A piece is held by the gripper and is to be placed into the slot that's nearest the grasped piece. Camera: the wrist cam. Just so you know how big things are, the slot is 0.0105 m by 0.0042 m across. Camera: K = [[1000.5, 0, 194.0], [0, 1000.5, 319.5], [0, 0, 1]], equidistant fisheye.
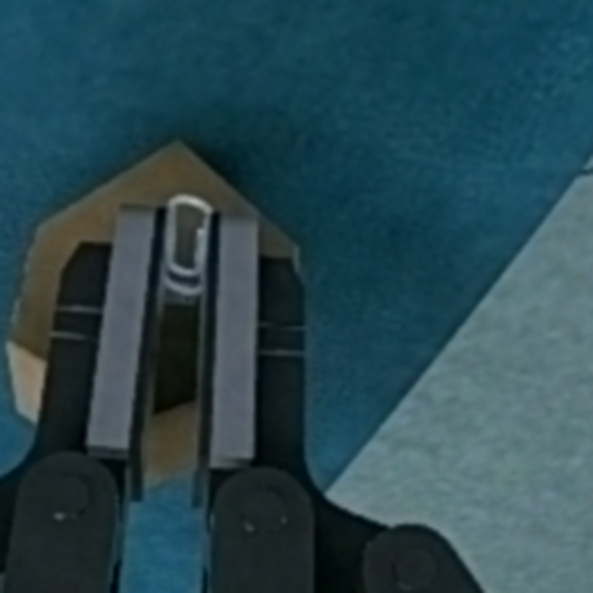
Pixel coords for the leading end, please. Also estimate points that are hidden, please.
(182, 291)
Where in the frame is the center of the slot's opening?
(158, 290)
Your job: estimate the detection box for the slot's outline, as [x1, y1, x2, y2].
[127, 280, 190, 301]
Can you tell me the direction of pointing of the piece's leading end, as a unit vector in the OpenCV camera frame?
[-0.04, 0.43, 0.90]
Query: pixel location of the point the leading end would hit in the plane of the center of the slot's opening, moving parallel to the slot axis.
(181, 314)
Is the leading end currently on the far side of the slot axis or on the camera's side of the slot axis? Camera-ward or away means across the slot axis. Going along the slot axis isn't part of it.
Camera's side
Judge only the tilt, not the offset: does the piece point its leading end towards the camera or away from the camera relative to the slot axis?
Away
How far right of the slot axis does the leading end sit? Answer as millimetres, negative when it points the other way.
3.9
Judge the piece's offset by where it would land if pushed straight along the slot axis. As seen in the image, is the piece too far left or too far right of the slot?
Too far right
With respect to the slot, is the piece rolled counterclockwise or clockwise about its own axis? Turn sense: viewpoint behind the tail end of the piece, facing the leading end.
Clockwise
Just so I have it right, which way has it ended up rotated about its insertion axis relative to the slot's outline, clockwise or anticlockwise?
Clockwise
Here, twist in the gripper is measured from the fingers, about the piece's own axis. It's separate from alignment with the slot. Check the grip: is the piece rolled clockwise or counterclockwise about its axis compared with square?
Clockwise
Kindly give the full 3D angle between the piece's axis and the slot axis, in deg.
16
